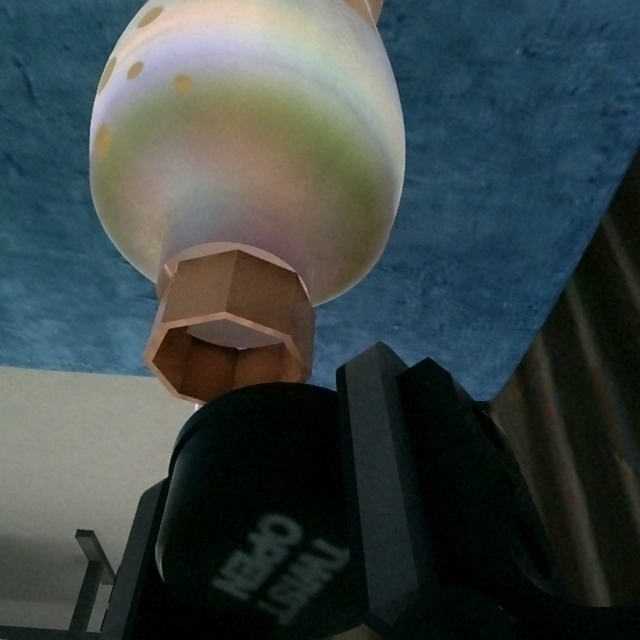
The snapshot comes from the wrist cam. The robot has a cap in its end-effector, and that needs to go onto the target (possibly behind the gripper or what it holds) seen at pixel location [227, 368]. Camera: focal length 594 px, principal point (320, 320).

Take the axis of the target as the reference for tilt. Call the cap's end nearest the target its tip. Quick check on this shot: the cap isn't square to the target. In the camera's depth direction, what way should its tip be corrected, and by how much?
Toward the camera, 16°
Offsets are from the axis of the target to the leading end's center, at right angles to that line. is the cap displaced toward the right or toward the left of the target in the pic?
toward the right
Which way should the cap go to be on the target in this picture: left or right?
left
